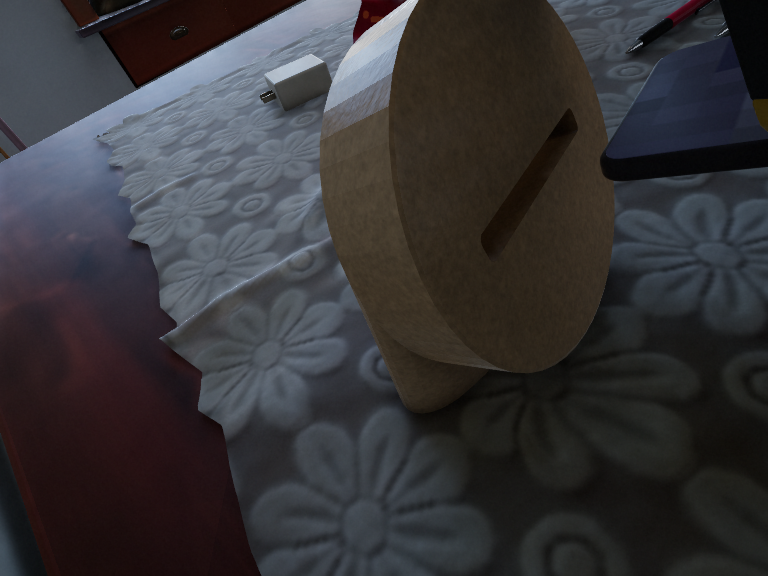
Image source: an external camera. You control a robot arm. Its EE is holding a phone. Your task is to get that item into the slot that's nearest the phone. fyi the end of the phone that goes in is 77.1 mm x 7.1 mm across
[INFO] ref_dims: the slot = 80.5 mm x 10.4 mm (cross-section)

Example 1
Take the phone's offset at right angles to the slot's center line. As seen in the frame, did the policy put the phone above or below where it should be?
Above
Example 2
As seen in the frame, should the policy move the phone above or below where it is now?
Below
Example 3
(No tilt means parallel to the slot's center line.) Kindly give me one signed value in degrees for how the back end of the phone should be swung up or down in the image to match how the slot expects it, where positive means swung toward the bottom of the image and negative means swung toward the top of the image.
-5.7°
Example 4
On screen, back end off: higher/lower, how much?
Lower, 5.7°
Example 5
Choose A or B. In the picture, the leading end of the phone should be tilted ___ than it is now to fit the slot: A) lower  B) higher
A
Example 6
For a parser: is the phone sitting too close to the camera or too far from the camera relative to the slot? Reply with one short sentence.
It is too far from the camera.
